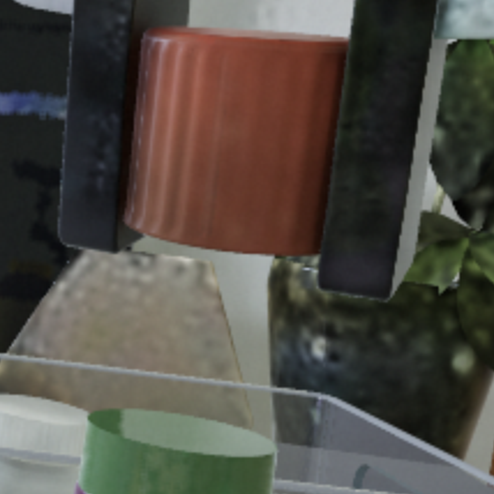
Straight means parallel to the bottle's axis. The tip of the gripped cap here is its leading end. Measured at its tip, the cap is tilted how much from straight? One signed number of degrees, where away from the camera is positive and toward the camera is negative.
+9°
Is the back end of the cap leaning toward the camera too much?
Yes
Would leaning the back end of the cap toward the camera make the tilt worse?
Yes
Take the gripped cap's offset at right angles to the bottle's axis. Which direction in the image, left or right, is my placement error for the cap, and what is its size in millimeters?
Right, 3 mm
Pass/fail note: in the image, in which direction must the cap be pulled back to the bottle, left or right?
Left
